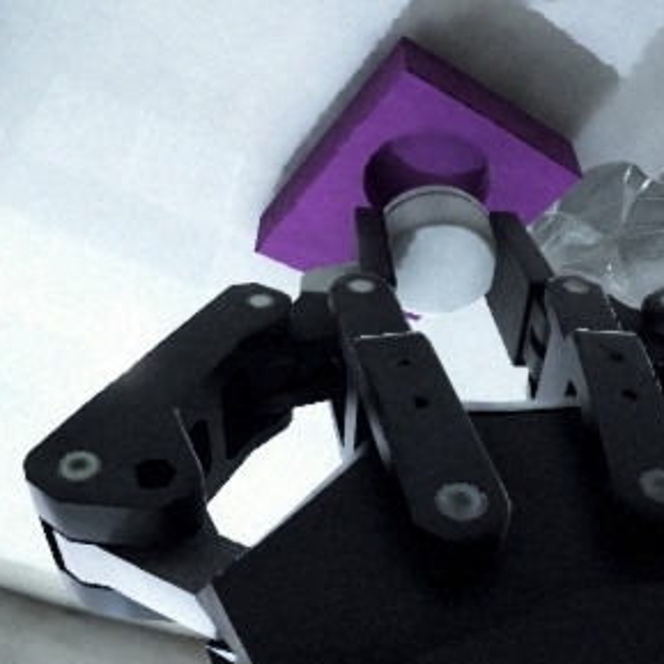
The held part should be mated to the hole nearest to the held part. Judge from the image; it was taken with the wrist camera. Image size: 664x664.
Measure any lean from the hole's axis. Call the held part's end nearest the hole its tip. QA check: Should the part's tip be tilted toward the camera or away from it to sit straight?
The tip should be tilted 11° toward the camera.
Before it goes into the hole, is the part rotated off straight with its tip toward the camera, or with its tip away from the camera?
It's rotated with its tip away from the camera.
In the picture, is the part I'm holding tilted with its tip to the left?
Yes
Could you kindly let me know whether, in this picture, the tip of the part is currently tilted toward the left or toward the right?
The tip is tilted toward the left.
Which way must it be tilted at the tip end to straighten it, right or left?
right
